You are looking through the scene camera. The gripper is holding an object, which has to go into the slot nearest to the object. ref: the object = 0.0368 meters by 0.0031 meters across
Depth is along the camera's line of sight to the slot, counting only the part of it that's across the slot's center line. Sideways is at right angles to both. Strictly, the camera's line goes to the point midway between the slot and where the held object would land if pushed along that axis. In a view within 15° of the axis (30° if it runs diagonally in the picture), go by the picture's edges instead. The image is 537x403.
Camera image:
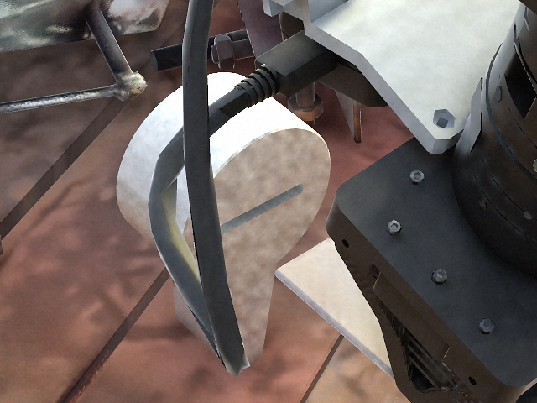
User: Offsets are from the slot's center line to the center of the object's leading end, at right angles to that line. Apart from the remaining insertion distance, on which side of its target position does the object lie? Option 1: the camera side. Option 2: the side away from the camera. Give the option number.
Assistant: 2
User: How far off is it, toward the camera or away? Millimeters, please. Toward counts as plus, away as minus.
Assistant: -5 mm
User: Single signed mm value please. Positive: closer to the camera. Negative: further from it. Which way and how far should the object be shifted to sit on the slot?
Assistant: 5
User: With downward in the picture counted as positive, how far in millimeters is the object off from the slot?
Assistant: -3 mm
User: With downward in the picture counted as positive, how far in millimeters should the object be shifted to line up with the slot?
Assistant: +3 mm
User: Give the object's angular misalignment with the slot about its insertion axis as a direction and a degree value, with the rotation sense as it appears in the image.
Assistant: anticlockwise 4 deg
